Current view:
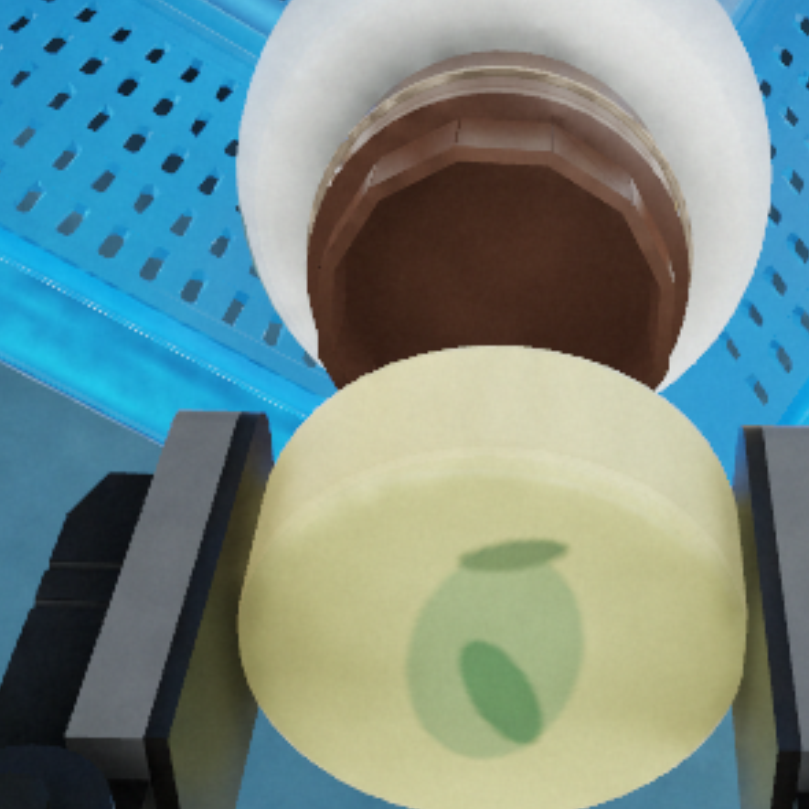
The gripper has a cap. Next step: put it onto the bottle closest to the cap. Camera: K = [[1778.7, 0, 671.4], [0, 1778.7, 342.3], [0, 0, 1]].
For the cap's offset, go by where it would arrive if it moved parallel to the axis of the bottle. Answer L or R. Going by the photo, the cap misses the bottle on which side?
R
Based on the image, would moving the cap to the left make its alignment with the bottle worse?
No
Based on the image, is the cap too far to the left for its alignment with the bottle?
No
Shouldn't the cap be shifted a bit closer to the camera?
Yes
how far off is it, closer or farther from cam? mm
farther, 10.7 mm
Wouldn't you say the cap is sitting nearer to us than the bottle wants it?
No
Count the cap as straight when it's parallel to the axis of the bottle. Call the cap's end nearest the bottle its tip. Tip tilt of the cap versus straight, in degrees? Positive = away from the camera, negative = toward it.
-16°
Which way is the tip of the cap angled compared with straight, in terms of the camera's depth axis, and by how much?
Toward the camera, 16°
